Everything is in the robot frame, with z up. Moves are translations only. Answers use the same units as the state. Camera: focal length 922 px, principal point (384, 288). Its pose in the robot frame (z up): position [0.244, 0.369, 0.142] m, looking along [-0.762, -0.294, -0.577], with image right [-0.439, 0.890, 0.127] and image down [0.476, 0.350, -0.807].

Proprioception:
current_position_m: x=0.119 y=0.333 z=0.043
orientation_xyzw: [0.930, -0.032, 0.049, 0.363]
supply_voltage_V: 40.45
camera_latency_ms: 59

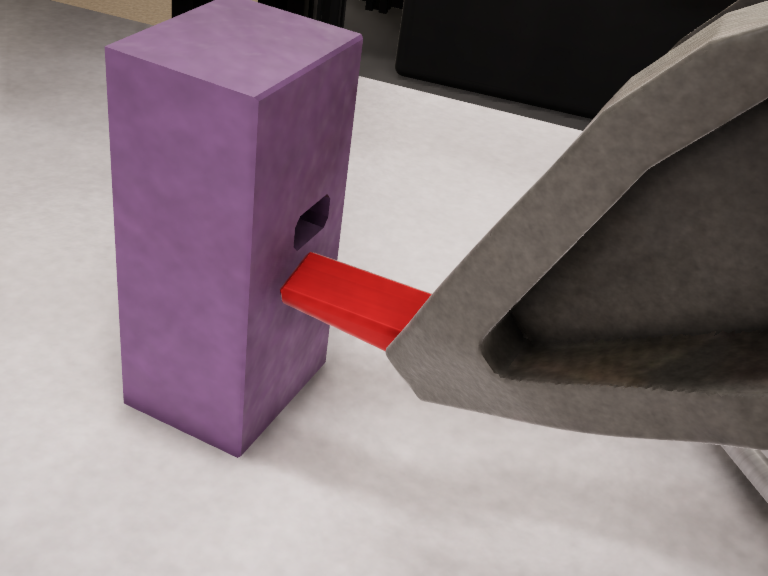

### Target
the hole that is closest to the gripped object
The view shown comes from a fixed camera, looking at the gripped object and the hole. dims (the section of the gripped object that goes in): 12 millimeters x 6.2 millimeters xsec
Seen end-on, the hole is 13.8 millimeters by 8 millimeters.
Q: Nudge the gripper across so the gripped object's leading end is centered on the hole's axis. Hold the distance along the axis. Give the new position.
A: x=0.107 y=0.333 z=0.048
